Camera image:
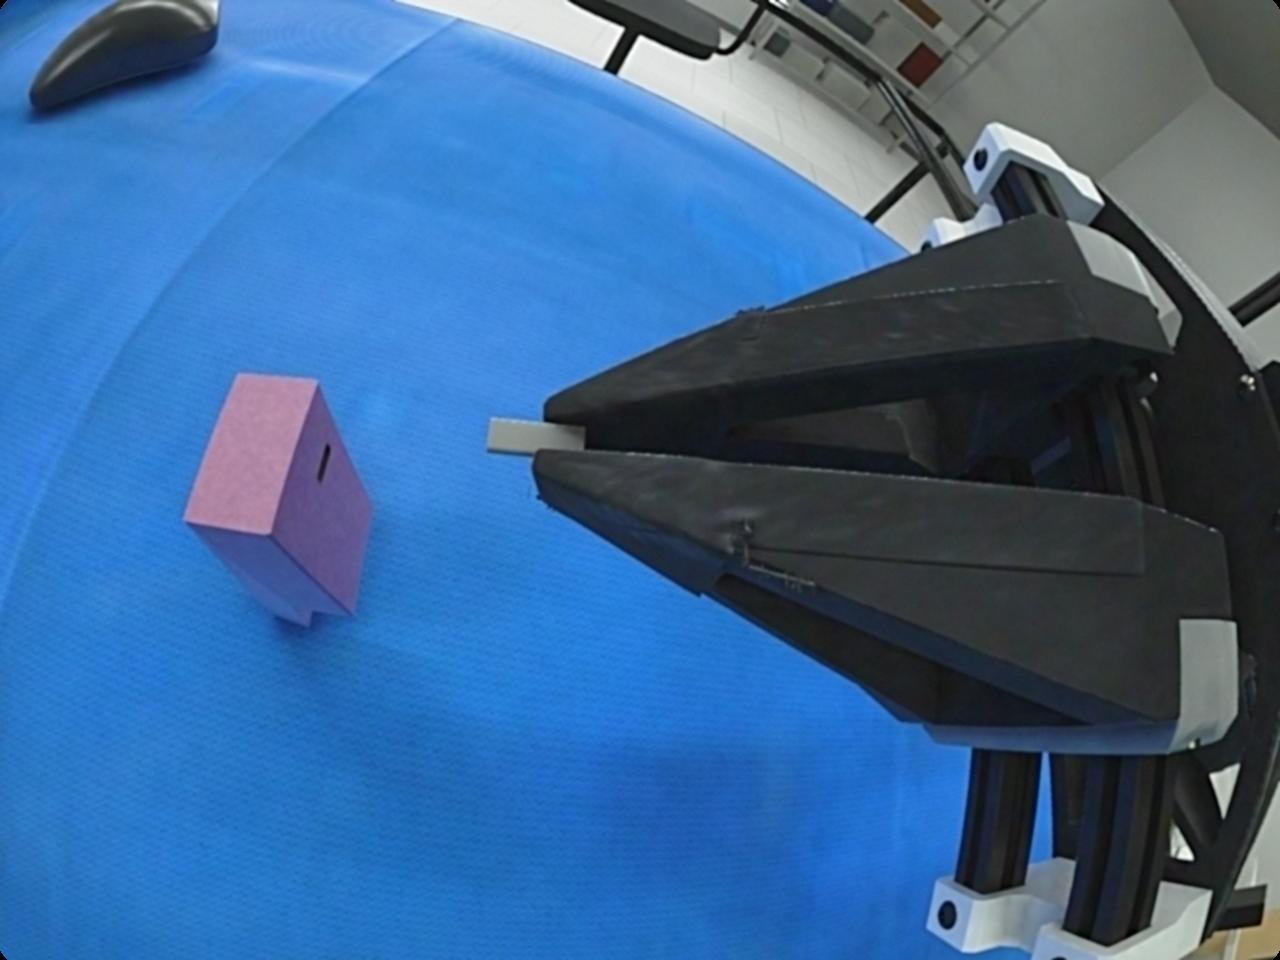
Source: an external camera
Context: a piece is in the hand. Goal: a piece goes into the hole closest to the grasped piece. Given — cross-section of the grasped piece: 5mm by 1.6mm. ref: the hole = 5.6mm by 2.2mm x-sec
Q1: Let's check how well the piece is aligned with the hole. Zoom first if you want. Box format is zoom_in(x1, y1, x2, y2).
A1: zoom_in(260, 200, 650, 590)
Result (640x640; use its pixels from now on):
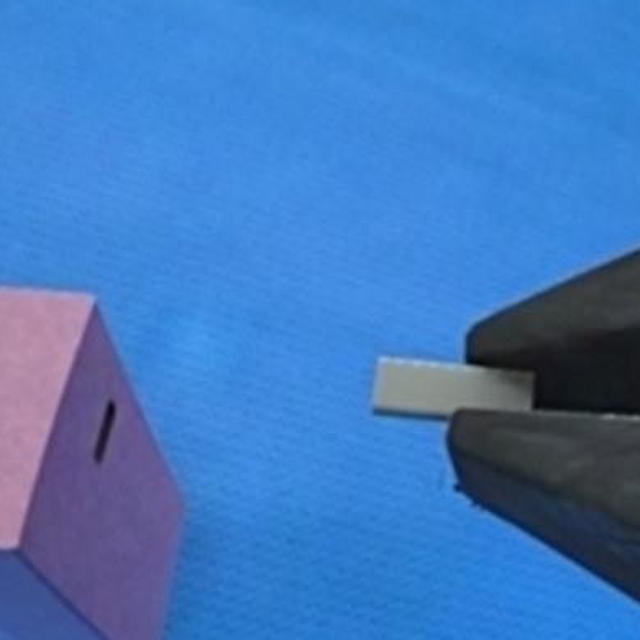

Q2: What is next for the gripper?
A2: Roll the piece 8° clockwise, as seen from its back end. Shift the piece 6.4 mm down in the image and 0.8 mm away from the camera. Then push it straight in.

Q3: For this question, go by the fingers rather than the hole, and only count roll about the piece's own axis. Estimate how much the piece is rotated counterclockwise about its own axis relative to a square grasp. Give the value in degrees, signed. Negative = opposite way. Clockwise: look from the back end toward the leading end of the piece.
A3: 0

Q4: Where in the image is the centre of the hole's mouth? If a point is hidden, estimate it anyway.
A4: (105, 432)

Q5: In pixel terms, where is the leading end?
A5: (376, 386)

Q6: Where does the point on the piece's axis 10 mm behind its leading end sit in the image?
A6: (495, 397)

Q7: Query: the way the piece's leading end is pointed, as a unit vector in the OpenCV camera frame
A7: [-0.98, -0.09, -0.18]

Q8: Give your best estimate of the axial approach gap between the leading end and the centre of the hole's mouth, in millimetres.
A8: 23.8 mm

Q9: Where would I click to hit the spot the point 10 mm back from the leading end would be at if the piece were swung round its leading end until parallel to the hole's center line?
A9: (494, 399)

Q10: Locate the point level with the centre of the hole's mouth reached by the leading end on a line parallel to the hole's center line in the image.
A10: (110, 357)
